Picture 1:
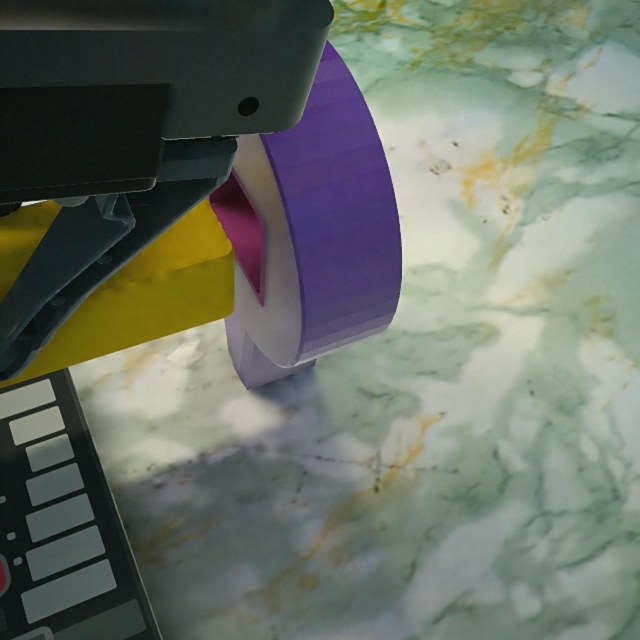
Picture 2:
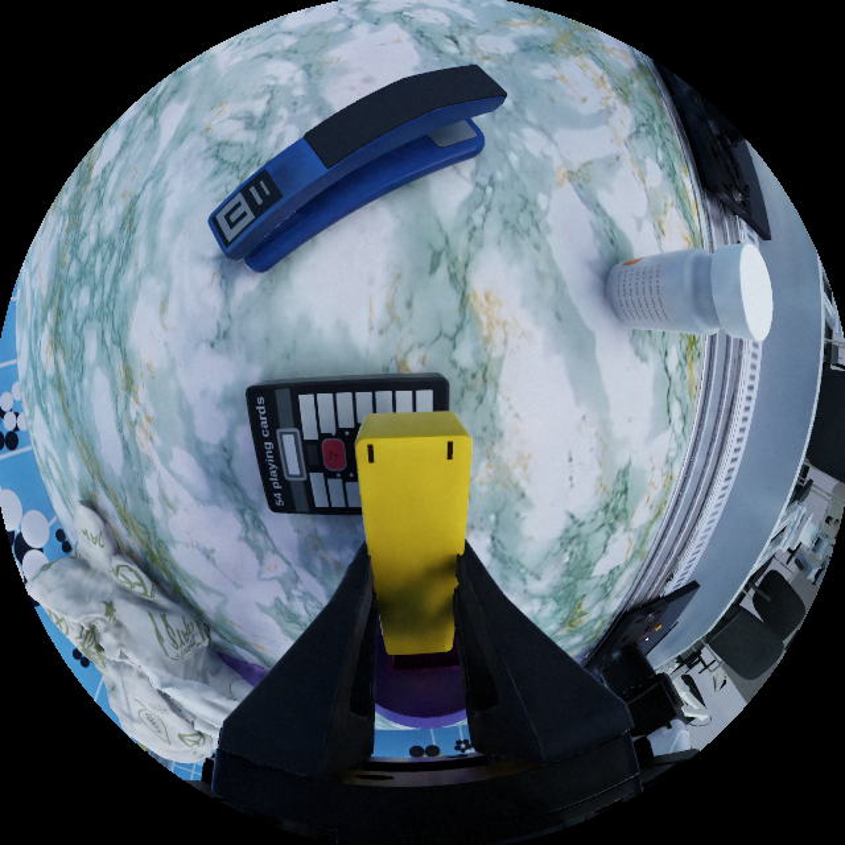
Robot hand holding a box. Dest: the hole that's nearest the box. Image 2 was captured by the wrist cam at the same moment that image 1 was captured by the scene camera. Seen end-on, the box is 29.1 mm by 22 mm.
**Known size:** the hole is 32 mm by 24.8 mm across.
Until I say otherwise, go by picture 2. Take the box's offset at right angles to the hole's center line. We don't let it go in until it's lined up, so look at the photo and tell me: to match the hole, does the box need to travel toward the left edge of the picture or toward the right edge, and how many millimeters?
Toward the right edge, 4 mm

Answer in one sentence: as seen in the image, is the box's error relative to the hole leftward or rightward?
Its error is leftward.

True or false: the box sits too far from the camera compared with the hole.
True

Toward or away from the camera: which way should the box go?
Toward the camera

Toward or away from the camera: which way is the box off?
Away from the camera
